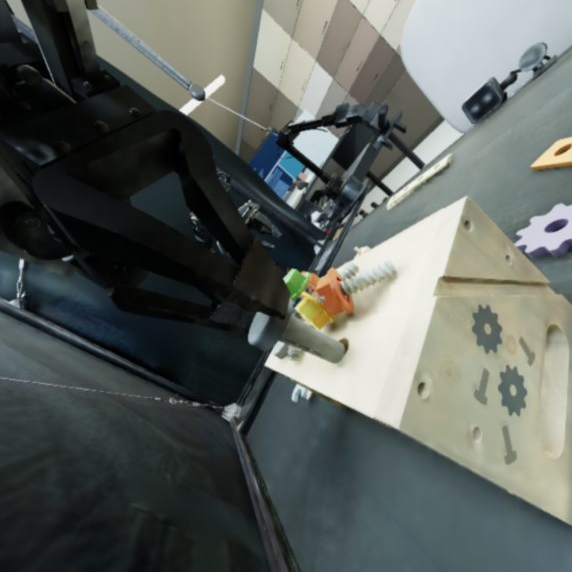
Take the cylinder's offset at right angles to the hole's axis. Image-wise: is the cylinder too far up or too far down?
Too far down
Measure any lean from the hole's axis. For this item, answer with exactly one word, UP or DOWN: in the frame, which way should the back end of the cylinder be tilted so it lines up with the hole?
UP
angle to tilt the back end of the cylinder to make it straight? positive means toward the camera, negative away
-7°
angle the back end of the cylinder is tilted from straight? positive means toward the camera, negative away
+7°
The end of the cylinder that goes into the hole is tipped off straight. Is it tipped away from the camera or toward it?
away
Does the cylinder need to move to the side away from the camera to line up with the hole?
Yes
